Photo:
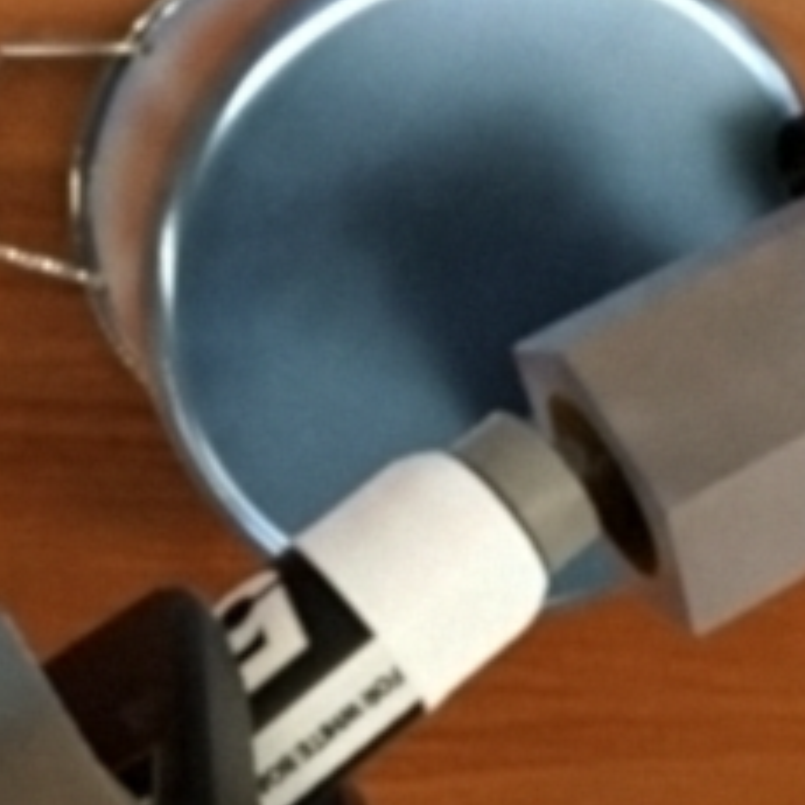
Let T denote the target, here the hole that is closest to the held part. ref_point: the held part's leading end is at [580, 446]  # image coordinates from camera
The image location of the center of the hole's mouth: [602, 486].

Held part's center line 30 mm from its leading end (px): [293, 680]
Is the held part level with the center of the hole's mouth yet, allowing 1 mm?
Yes
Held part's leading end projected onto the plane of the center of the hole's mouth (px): [590, 441]
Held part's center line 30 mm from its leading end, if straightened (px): [257, 626]
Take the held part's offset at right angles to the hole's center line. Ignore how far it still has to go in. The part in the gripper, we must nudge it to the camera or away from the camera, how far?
Away from the camera, 4 mm.
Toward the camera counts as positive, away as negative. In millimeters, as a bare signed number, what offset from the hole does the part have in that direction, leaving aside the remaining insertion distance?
4
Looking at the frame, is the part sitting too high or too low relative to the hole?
Too high
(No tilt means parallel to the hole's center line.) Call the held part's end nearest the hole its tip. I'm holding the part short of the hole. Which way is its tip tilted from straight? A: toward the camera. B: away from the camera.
B
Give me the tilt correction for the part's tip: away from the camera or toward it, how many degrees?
Toward the camera, 5°
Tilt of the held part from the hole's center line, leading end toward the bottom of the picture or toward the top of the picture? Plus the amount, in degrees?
Up, 10°
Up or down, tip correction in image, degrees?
Down 10°
